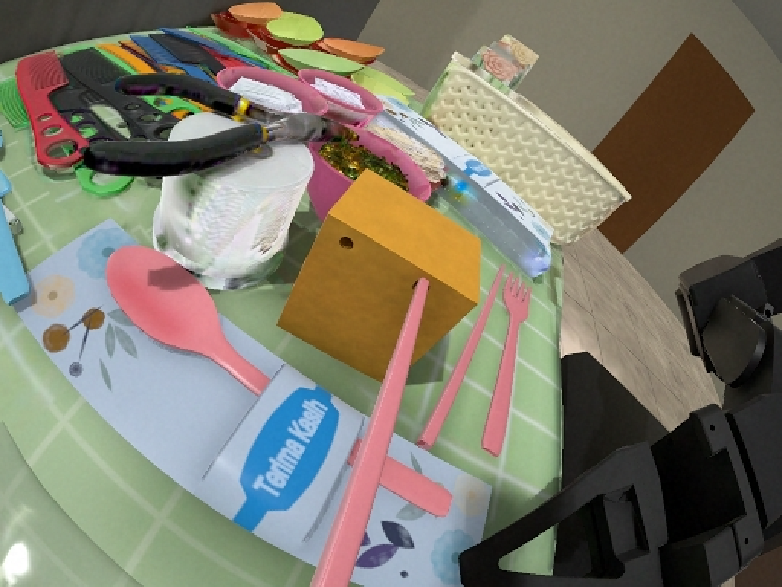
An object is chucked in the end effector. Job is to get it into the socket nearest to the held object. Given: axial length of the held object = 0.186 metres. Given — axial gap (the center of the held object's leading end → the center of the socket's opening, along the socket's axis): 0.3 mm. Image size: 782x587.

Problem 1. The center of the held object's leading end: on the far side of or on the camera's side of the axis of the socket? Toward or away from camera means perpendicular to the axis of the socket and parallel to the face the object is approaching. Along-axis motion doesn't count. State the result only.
Camera's side

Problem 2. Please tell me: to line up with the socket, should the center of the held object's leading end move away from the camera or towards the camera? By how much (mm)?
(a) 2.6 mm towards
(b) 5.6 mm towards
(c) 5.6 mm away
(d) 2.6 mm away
d

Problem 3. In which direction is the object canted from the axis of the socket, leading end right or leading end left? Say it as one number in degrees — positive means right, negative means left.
1.3

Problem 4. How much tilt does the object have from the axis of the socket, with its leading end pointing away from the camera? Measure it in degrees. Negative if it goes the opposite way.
0.2

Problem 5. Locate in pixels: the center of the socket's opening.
(420, 287)

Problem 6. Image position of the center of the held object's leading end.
(423, 282)

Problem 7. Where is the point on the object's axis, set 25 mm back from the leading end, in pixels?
(407, 337)

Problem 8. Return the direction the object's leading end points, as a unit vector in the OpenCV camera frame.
[0.24, -0.61, 0.76]

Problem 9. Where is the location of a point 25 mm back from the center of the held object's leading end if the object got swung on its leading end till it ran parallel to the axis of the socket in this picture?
(409, 338)

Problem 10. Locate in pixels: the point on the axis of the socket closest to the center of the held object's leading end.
(420, 288)

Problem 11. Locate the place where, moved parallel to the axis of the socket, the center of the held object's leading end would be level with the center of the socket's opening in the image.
(423, 281)
